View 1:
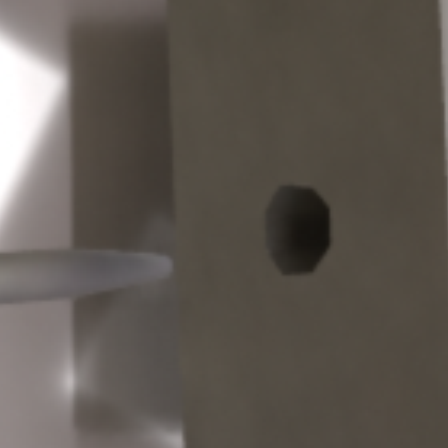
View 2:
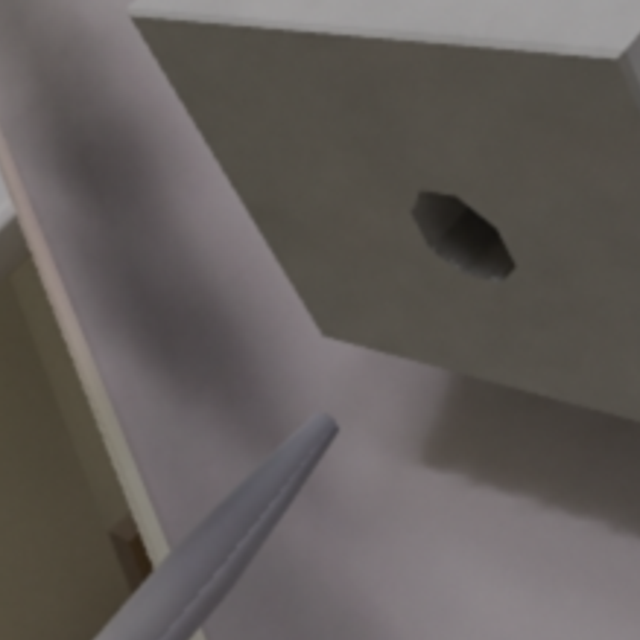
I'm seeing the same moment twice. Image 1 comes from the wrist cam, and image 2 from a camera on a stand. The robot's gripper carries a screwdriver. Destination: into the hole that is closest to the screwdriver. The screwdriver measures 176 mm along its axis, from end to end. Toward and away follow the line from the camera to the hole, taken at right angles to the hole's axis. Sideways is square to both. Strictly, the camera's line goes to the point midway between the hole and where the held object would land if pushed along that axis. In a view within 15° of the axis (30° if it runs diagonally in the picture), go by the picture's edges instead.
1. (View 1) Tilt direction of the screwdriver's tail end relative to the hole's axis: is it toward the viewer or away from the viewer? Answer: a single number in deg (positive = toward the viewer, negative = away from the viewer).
1
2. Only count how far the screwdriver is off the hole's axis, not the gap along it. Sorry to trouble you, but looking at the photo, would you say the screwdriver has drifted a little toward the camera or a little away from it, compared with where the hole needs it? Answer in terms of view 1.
toward
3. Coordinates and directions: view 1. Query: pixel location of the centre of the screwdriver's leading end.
(166, 265)
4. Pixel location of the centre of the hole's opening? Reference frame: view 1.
(295, 229)
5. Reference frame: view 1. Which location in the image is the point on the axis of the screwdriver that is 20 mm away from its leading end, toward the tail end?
(45, 275)
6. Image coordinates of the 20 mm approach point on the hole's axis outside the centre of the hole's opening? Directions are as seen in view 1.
(185, 227)
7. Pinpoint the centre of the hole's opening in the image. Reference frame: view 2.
(462, 239)
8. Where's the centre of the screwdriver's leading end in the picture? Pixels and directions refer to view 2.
(329, 420)
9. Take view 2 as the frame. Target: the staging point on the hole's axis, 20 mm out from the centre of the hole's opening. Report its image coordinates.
(335, 382)
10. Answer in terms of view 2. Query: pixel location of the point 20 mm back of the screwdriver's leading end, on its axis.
(187, 591)
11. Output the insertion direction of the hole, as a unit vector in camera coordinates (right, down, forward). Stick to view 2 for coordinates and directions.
[0.60, -0.64, 0.48]
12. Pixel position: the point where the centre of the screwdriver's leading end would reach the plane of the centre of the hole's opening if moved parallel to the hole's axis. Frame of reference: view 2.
(492, 234)
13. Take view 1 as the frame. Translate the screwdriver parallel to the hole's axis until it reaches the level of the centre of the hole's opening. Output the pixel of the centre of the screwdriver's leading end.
(305, 265)
